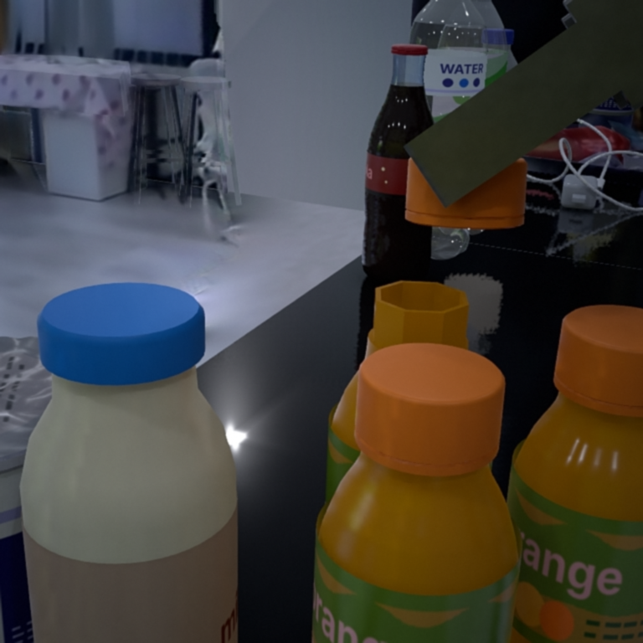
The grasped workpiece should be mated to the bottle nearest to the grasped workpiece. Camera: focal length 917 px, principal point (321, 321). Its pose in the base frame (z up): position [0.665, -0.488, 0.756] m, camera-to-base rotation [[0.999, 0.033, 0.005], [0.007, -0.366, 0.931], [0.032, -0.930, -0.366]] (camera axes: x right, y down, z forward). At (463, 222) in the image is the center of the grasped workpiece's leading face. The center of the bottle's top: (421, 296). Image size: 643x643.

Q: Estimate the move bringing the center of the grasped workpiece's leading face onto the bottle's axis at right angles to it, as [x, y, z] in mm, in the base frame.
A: [-11.2, -8.0, 0.0]
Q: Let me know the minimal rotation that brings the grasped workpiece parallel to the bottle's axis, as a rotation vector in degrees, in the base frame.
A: [8, 0, 0]
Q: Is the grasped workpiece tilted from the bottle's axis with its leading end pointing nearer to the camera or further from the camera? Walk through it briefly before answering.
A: Leading end at (463, 222)
10 mm back along its center line: (466, 185)
If it were straight, that would be at (467, 186)
The difference has a component of 1.2 px further from the camera
At about 0.81 px/mm, that's 1.2 / 0.81 = 1.5 mm
Its tail end leans asin(1.5 / 10) = 9° that way, so its leading end points nearer to the camera
Answer: nearer
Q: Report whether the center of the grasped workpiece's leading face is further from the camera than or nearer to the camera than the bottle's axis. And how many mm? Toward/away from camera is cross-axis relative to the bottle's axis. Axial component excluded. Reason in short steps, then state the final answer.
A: Leading end at (463, 222), bottle at (421, 296)
Gap along the axis ≈ 19.3 mm
Pushed straight on, it lands at (457, 288)
Its miss has a component of 11.1 px further from the camera
Scale that way ≈ 1.18 px/mm
Offset = 11.1 / 1.18 = 9.4 mm
Answer: 9.4 mm further
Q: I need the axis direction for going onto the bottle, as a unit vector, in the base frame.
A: [0.00, 0.00, -1.00]
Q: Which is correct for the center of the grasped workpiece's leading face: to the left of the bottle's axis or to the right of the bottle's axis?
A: right
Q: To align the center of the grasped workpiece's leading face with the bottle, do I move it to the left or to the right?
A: left
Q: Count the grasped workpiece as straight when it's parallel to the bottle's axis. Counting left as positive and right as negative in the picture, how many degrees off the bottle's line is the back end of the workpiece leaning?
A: 2°
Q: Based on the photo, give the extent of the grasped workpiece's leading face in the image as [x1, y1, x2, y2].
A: [405, 215, 523, 229]
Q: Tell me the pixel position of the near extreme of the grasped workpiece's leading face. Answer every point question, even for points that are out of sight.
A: (464, 229)
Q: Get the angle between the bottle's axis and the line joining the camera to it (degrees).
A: 70
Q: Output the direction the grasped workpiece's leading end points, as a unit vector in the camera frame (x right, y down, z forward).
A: [-0.03, 0.97, 0.23]
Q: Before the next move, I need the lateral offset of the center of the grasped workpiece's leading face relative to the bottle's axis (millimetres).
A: 13.7
